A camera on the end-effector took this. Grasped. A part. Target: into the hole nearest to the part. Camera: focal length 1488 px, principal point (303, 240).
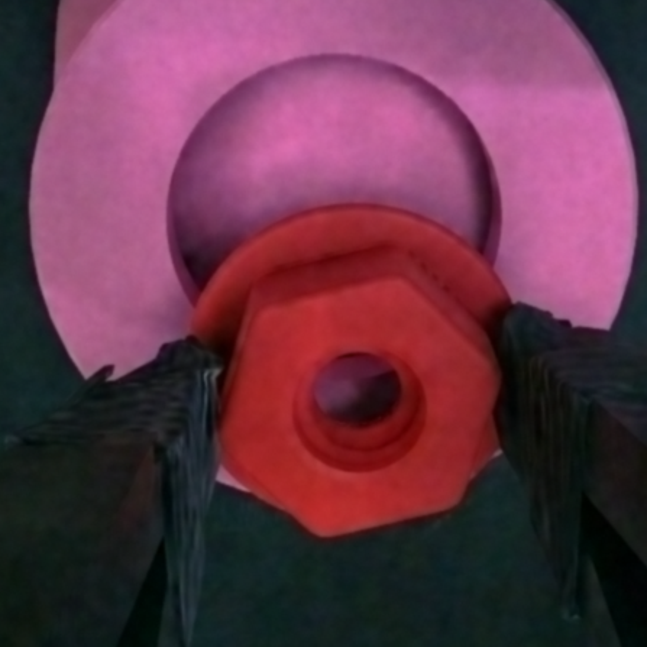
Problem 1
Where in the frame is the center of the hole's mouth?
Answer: (334, 221)
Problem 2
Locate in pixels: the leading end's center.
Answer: (354, 364)
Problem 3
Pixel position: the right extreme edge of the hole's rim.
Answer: (501, 202)
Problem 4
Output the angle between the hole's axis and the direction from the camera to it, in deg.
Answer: 13
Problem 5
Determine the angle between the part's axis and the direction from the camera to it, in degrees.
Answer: 20
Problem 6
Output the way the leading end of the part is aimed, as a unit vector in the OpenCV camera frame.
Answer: [-0.01, -0.26, 0.97]
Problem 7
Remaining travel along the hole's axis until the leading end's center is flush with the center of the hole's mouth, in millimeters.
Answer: Hard to tell from nearly end-on: probably 0 to 12 mm. A look from the side would settle it.
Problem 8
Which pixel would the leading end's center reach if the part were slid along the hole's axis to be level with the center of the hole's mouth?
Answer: (351, 340)
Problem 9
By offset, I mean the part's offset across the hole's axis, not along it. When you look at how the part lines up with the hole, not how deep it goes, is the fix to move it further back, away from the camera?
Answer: No
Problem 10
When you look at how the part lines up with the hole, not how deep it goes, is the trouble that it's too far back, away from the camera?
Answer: Yes
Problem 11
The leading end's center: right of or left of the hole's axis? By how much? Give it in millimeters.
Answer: 0.3 mm right
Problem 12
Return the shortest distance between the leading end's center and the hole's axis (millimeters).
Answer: 13.3
